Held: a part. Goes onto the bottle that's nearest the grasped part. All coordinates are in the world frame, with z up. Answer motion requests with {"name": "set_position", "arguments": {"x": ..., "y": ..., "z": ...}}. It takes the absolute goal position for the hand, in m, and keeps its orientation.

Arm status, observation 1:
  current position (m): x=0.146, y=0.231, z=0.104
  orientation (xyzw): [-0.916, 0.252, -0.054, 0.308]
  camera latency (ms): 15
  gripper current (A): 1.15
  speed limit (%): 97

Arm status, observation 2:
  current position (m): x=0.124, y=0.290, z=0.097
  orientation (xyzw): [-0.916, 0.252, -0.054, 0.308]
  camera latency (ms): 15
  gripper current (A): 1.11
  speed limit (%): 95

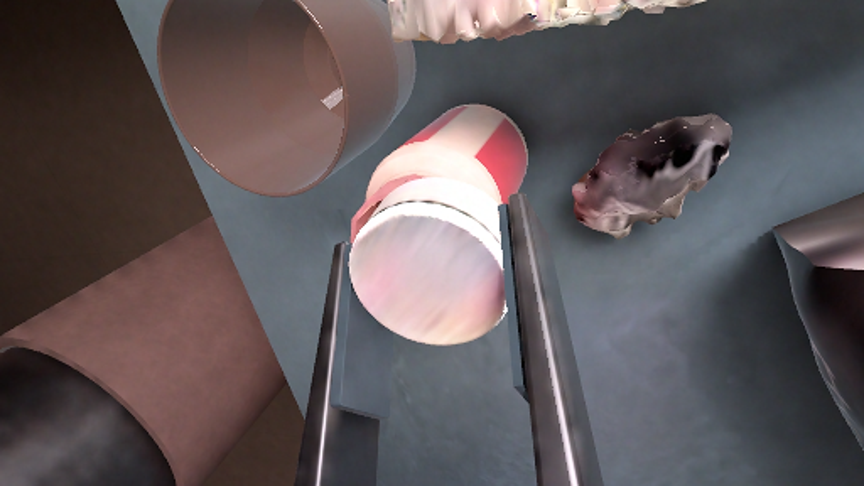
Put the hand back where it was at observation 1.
{"name": "set_position", "arguments": {"x": 0.146, "y": 0.231, "z": 0.104}}

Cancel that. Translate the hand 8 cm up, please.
{"name": "set_position", "arguments": {"x": 0.124, "y": 0.290, "z": 0.177}}
